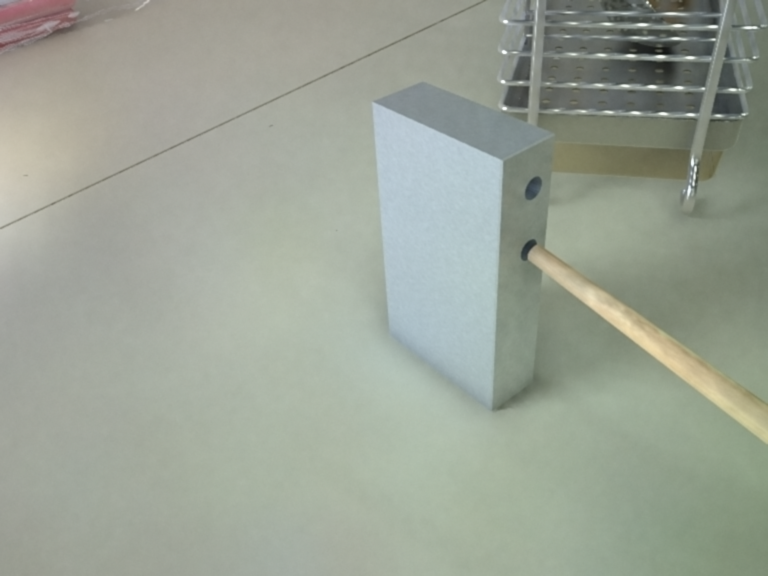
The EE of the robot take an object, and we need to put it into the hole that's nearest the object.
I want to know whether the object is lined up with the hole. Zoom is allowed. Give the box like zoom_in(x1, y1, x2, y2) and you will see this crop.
zoom_in(470, 200, 620, 350)
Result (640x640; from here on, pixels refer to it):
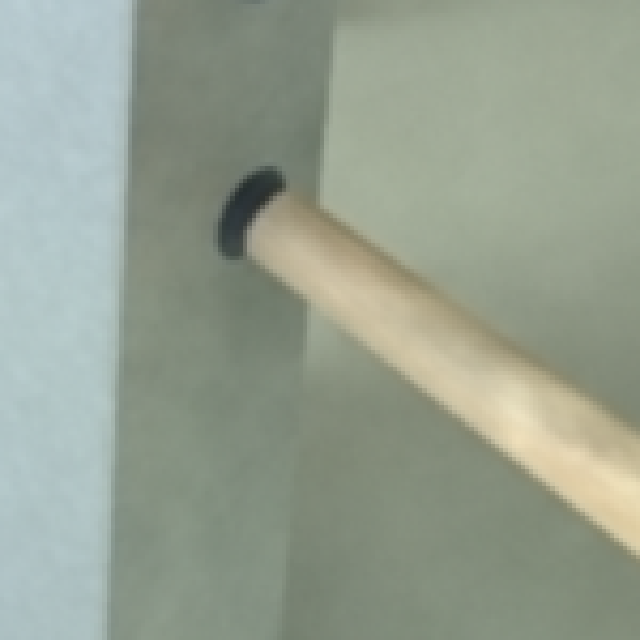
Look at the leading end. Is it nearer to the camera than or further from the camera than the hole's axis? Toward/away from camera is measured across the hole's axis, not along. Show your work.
Leading end at [271, 220], hole at [250, 213]
Gap along the axis ≈ 2.6 mm
Pushed straight in, it lands at [234, 200]
Its miss has a component of 21.0 px nearer to the camera
Scale that way ≈ 9.64 px/mm
Offset = 21.0 / 9.64 = 2.2 mm
Answer: Nearer
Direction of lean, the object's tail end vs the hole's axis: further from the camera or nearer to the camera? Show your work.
If it were straight, the object would be seen about 59° from end-on
It's seen about 67° from end-on
Its tail end leans 67 - 59 = 8° further from the camera, so its leading end points nearer to the camera
Answer: Further
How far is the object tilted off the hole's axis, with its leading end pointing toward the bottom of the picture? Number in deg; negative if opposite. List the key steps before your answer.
Leading end at [271, 220]
10 mm back along its center line: [415, 326]
If it were straight, that would be at [420, 301]
The difference has a component of 24.7 px toward the bottom of the picture
At about 19.54 px/mm, that's 24.7 / 19.54 = 1.3 mm
Its tail end leans asin(1.3 / 10) = 7° that way, so its leading end points toward the top of the picture
Answer: -7
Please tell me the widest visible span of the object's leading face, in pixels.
80
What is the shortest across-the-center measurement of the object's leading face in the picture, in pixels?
31
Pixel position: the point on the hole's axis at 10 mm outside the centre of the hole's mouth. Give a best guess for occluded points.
[395, 292]
